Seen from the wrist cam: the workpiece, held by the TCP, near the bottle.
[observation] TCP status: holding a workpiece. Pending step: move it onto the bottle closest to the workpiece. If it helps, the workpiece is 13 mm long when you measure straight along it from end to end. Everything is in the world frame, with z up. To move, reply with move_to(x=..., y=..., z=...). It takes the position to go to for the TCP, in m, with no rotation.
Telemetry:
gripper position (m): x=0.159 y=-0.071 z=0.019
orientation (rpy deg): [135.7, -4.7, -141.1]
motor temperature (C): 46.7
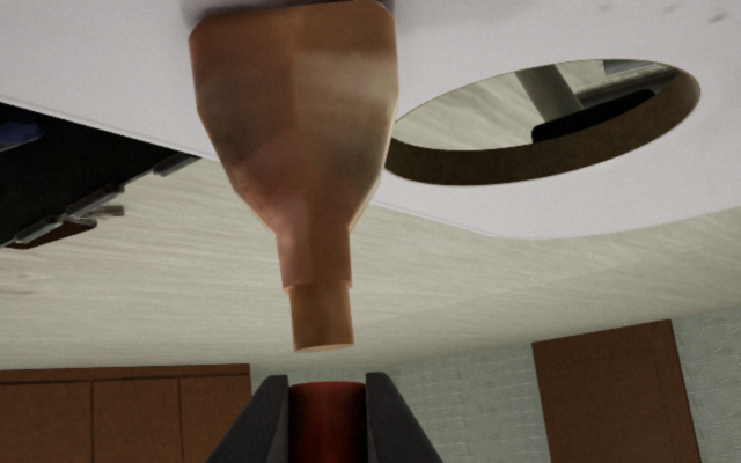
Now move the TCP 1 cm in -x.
move_to(x=0.149, y=-0.071, z=0.019)
